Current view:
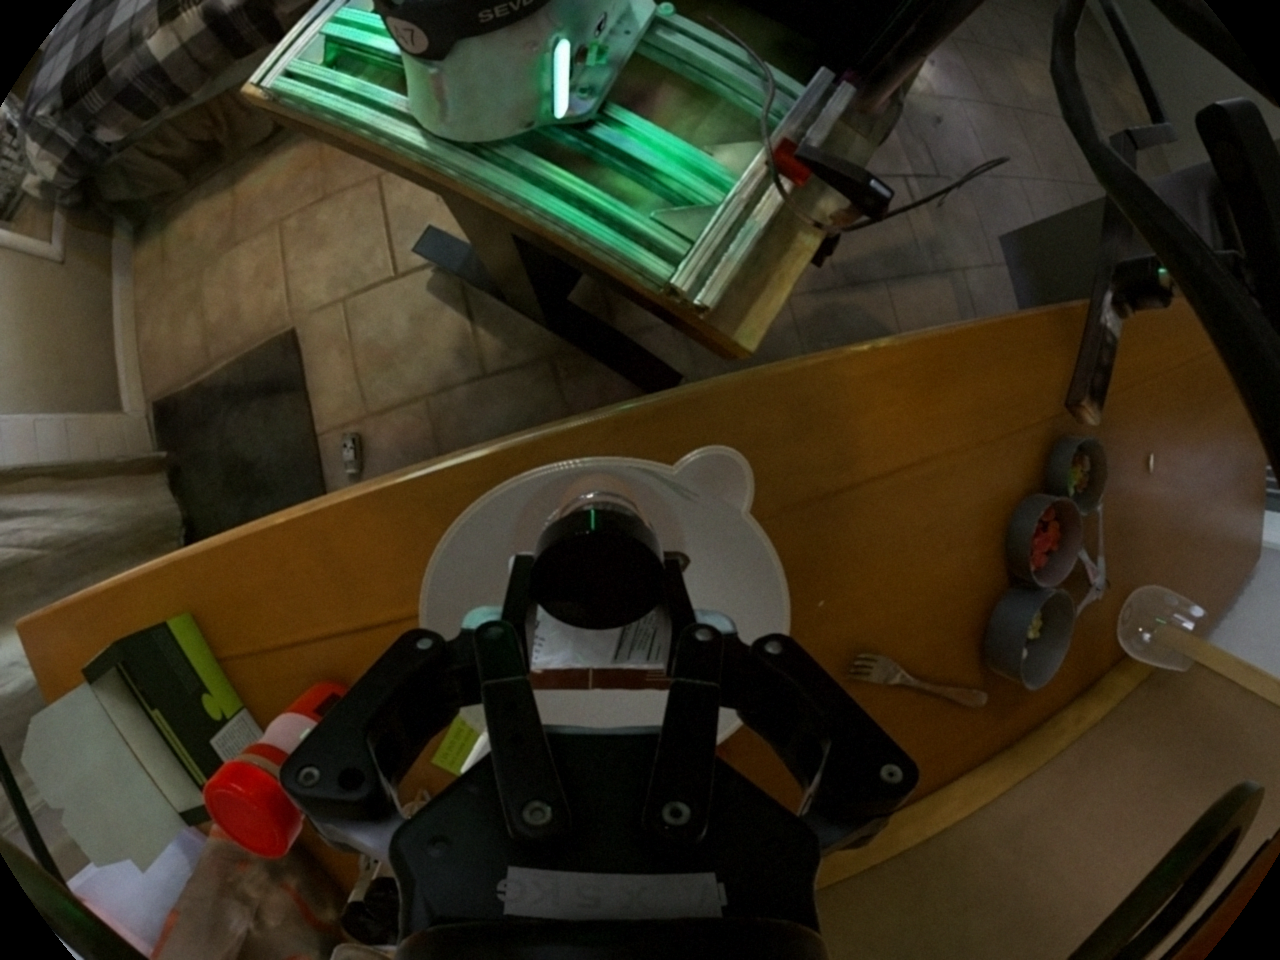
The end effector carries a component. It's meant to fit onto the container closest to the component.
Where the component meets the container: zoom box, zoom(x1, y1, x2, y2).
zoom(500, 430, 710, 640)
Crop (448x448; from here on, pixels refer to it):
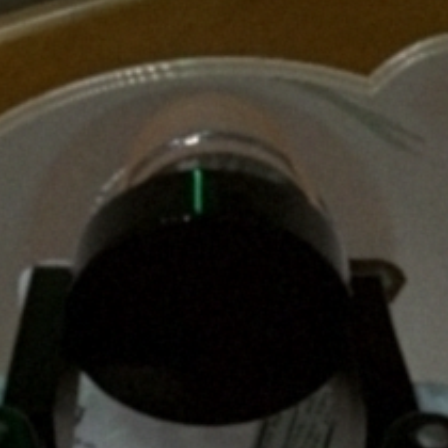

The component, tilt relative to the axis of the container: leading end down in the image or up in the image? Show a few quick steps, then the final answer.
Leading end at [209, 280]
10 mm back along its center line: [209, 323]
If it were straight, that would be at [210, 298]
The difference has a component of 26.5 px down in the image
At about 6.23 px/mm, that's 26.5 / 6.23 = 4.3 mm
Its back end leans asin(4.3 / 10) = 25° that way, so its leading end points up in the image
Answer: Up

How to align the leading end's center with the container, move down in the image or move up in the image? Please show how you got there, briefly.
Leading end at [209, 280], container at [216, 240]
Gap along the axis ≈ 38.6 mm
Pushed straight on, it lands at [206, 227]
Its miss has a component of 13.0 px up in the image
Scale that way ≈ 4.97 px/mm
Offset = 13.0 / 4.97 = 2.6 mm
Answer: Down
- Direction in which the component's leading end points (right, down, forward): [-0.07, -0.53, 0.85]
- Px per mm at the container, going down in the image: 5.0
